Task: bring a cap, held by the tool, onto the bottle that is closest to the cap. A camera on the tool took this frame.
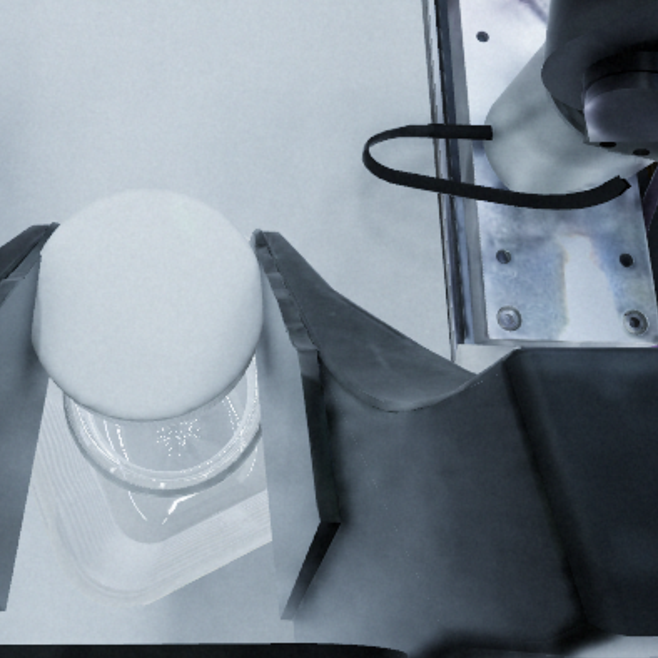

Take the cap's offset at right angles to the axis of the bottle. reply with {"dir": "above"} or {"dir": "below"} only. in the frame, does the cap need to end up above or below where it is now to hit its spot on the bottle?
{"dir": "below"}

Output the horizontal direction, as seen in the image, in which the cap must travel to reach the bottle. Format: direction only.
right

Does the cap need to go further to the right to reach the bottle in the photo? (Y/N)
Y

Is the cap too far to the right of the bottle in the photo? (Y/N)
N
